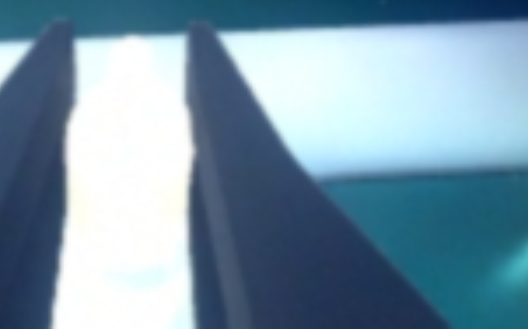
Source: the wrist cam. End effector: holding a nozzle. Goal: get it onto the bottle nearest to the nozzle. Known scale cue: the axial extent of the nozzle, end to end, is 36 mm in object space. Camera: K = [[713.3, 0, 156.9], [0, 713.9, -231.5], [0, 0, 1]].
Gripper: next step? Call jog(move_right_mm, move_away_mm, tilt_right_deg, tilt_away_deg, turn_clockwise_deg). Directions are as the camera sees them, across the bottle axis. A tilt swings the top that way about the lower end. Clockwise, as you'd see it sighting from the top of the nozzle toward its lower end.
jog(2.0, -2.1, 1, -3, 0)
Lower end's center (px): [129, 202]
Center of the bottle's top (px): [142, 250]
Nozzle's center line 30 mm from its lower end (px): [124, 77]
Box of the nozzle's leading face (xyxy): [67, 141, 189, 271]
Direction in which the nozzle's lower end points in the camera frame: [-0.01, 0.83, 0.57]
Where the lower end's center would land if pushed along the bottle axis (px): [129, 234]
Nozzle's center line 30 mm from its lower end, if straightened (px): [127, 91]
